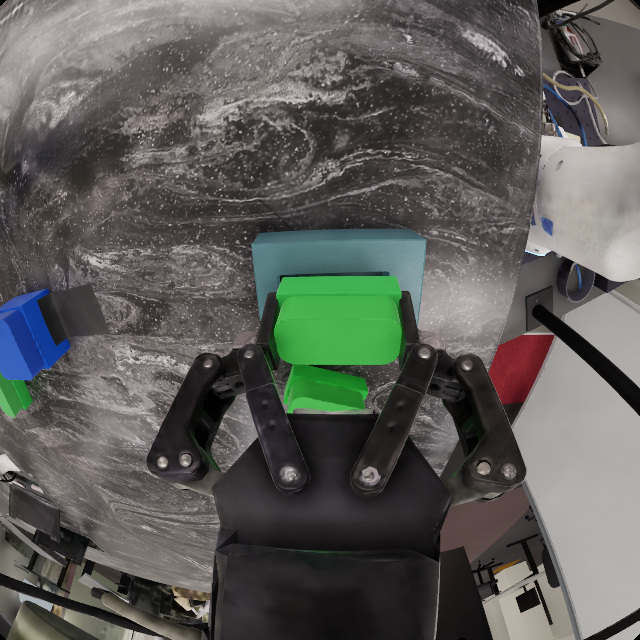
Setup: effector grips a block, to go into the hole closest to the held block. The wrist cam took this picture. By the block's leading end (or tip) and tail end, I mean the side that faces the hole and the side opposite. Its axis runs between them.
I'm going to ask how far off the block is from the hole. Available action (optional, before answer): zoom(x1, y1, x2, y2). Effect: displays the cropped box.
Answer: zoom(230, 220, 420, 410)
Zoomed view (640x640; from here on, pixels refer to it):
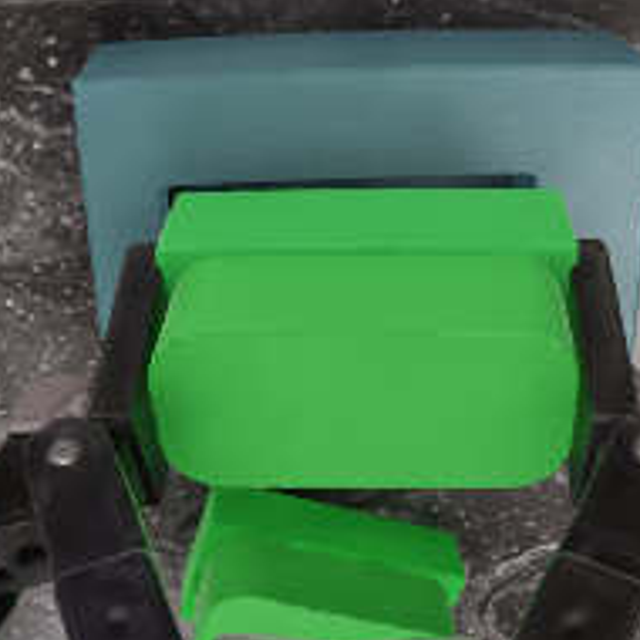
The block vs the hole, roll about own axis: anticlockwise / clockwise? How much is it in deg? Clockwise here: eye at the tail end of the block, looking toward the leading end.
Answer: anticlockwise, 1°
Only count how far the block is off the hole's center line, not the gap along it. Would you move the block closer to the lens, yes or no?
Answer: No
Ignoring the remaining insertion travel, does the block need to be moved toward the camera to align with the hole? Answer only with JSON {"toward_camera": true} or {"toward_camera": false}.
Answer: {"toward_camera": false}
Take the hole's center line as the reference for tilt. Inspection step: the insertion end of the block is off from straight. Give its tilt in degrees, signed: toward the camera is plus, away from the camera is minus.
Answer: 6°
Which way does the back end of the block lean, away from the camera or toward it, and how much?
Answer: Away from the camera, 6 degrees.
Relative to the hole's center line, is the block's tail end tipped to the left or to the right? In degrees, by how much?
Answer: left, 8°
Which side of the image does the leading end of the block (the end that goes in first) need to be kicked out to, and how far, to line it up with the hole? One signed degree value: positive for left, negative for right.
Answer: 8°
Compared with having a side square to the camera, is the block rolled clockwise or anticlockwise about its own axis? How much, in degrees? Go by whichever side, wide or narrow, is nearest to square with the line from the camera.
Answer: anticlockwise, 3°
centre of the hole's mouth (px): (350,270)
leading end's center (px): (369,271)
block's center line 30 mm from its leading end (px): (365,378)
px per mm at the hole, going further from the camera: 5.1
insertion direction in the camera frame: [-0.04, -0.45, 0.89]
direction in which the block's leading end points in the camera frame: [0.08, -0.57, 0.82]
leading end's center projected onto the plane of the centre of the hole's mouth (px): (363,246)
